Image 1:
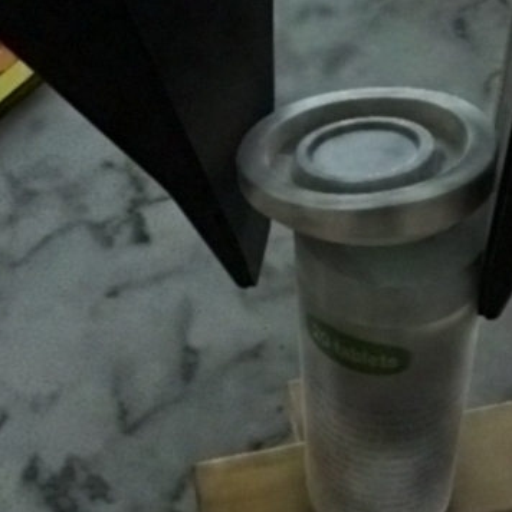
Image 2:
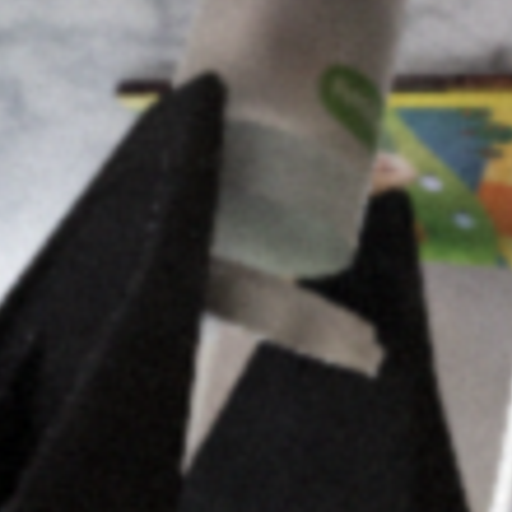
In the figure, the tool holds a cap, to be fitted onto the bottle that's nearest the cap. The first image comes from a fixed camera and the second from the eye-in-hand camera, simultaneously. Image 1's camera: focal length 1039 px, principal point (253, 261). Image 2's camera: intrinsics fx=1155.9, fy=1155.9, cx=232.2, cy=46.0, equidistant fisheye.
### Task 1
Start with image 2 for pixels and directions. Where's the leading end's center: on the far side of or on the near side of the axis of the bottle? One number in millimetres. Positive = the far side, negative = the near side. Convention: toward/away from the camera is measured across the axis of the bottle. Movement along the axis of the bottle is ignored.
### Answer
+1.7
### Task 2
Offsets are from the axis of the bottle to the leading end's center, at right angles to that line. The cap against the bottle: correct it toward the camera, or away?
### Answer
toward the camera
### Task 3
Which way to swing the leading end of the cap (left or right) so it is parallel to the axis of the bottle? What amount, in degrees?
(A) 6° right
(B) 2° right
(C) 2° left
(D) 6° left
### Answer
D
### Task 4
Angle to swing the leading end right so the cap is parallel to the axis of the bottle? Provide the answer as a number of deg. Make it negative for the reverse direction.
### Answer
-6
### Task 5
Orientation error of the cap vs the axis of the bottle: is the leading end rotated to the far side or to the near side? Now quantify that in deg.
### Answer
Near side, 11°
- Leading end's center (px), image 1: (366, 184)
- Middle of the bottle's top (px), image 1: (393, 208)
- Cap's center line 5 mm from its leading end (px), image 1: (366, 152)
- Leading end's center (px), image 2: (259, 283)
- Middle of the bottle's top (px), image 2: (244, 235)
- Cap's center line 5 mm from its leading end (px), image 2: (245, 320)
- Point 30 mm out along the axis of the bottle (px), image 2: (182, 464)
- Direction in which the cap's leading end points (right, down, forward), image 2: [0.35, -0.89, 0.29]
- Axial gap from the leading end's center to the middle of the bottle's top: 5.0 mm
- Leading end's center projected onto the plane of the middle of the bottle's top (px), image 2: (268, 246)
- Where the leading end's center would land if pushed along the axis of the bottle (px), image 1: (365, 209)
